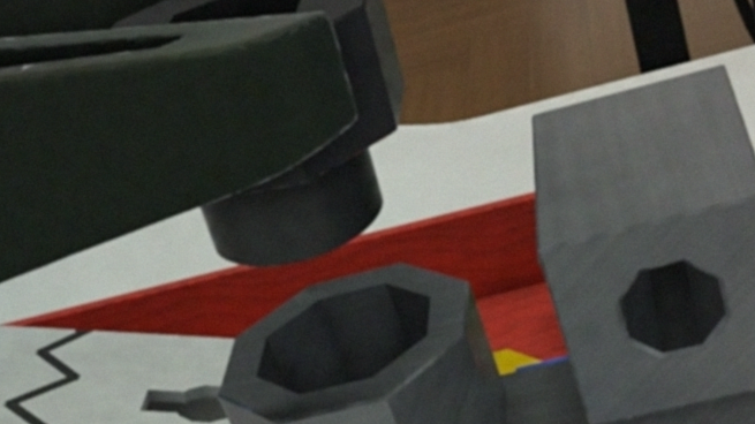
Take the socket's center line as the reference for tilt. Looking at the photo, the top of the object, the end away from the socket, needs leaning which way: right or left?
left
